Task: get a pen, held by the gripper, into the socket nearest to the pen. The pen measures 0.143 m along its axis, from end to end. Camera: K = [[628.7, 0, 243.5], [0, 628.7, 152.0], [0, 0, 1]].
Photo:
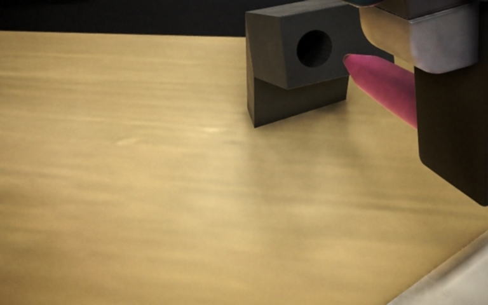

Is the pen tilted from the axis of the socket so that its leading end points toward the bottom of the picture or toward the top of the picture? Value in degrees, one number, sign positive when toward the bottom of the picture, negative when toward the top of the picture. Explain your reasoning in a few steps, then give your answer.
Leading end at (346,58)
20 mm back along its center line: (383,80)
If it were straight, that would be at (387,68)
The difference has a component of 13.5 px toward the bottom of the picture
At about 4.03 px/mm, that's 13.5 / 4.03 = 3.3 mm
Its back end leans asin(3.3 / 20) = 9° that way, so its leading end points toward the top of the picture
So: -9
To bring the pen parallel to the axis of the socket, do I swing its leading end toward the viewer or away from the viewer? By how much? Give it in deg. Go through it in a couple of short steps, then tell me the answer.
Leading end at (346,58)
20 mm back along its center line: (383,80)
If it were straight, that would be at (387,68)
The difference has a component of 0.3 px toward the viewer
At about 3.32 px/mm, that's 0.3 / 3.32 = 0.1 mm
Its back end leans asin(0.1 / 20) = 0° that way
So: 0 degrees
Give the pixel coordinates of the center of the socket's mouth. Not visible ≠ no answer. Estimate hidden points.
(314,48)
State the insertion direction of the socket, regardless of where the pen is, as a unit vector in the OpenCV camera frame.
[-0.36, -0.25, 0.90]
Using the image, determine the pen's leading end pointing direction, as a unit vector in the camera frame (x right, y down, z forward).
[-0.32, -0.41, 0.86]
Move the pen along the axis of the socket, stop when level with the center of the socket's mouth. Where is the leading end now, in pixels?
(313,50)
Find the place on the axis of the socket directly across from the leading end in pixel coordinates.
(348,56)
